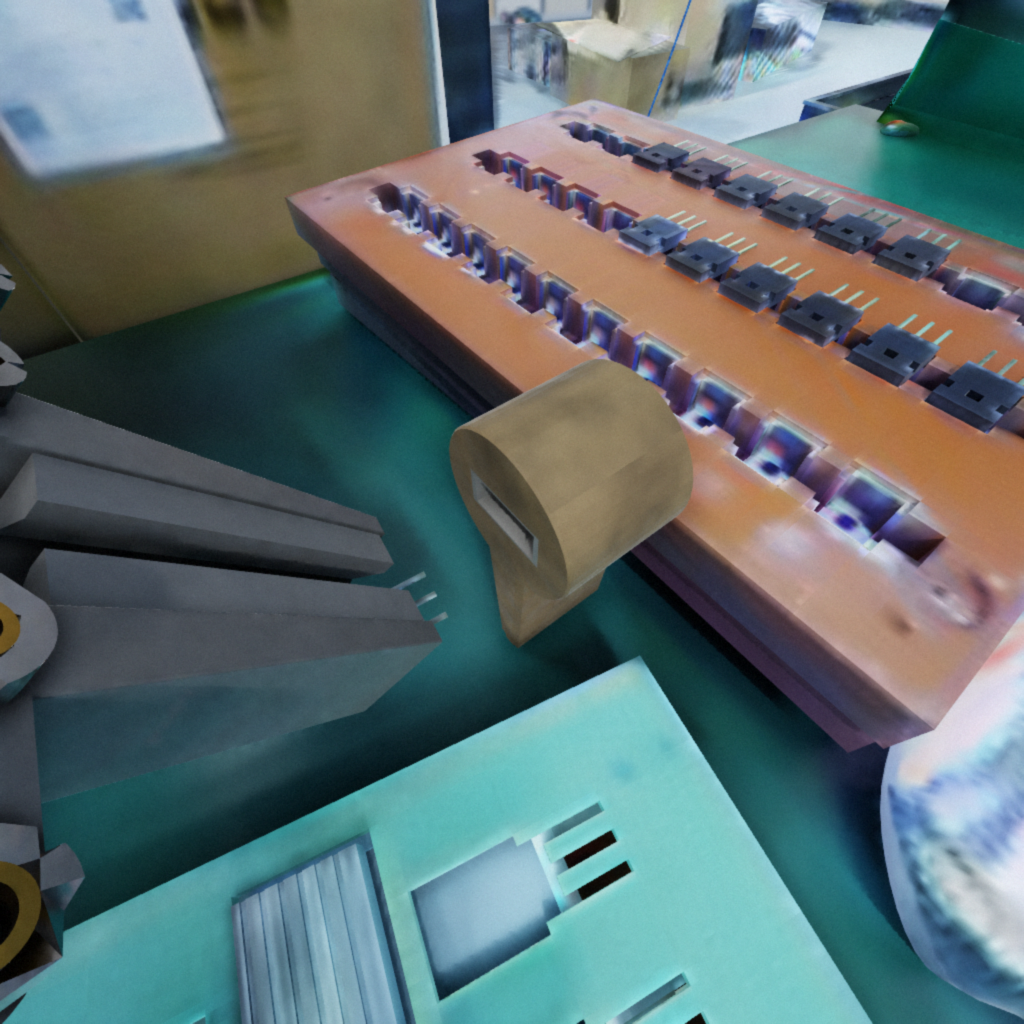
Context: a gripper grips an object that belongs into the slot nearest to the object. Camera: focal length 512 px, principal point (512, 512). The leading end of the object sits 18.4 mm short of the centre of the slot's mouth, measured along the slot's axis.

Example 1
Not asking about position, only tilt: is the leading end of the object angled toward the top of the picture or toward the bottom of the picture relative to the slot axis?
down

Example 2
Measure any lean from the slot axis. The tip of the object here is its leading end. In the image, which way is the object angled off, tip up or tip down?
Tip down

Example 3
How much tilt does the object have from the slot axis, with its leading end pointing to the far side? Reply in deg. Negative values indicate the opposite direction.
-6.7

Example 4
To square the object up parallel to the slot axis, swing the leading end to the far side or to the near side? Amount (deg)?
6.7 deg to the far side

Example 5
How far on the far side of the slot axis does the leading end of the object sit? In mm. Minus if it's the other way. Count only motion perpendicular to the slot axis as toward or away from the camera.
12

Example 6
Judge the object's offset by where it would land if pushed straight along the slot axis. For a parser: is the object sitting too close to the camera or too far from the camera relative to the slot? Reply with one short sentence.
It is too far from the camera.

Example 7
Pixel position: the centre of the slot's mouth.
(503, 517)

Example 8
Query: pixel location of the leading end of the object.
(435, 593)

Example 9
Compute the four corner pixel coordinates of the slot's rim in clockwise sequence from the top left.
(474, 474), (533, 536), (532, 561), (477, 501)

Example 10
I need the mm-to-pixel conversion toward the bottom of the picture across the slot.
4.8

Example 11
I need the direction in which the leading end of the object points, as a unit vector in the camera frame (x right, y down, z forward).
[0.86, -0.44, 0.24]

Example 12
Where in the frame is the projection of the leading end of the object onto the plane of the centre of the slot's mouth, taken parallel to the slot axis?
(503, 549)
